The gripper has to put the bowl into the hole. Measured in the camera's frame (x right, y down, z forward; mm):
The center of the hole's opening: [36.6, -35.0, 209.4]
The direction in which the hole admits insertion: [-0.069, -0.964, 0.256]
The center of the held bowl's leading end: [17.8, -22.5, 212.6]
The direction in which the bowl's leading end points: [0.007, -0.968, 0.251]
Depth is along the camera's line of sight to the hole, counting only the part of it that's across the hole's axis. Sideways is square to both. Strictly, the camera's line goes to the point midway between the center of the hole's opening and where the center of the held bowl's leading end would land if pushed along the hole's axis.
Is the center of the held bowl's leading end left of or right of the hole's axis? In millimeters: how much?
left, 20.3 mm
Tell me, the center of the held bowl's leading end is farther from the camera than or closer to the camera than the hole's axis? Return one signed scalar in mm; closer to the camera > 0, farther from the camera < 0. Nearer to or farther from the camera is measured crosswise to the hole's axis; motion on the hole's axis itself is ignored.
-3.0
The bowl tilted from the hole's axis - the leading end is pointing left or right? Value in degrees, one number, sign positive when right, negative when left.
4
